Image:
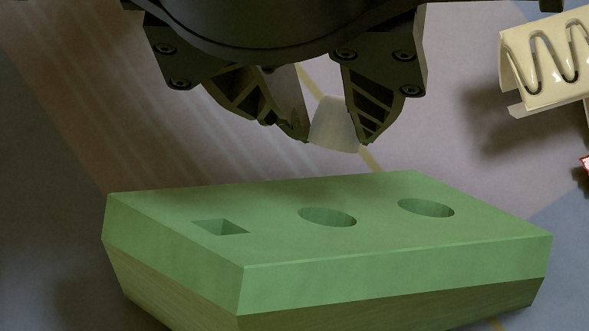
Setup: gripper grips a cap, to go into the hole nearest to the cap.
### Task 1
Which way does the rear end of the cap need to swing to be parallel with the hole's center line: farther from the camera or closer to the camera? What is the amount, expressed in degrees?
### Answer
7° closer
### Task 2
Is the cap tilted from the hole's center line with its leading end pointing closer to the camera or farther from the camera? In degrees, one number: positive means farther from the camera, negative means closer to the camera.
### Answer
-7
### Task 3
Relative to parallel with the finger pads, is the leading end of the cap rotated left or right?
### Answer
left
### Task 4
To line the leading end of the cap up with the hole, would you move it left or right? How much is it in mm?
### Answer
2 mm right
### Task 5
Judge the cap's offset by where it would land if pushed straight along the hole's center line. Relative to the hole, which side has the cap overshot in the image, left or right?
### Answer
Left
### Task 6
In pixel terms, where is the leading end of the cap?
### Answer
(332, 145)
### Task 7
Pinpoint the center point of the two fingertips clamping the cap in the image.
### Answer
(336, 137)
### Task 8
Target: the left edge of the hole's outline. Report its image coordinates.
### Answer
(297, 211)
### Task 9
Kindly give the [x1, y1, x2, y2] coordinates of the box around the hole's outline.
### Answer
[297, 207, 356, 227]
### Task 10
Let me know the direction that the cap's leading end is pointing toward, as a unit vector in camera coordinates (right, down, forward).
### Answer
[-0.24, 0.96, 0.15]
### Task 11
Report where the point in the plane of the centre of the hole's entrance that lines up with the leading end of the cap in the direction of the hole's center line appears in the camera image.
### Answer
(319, 216)
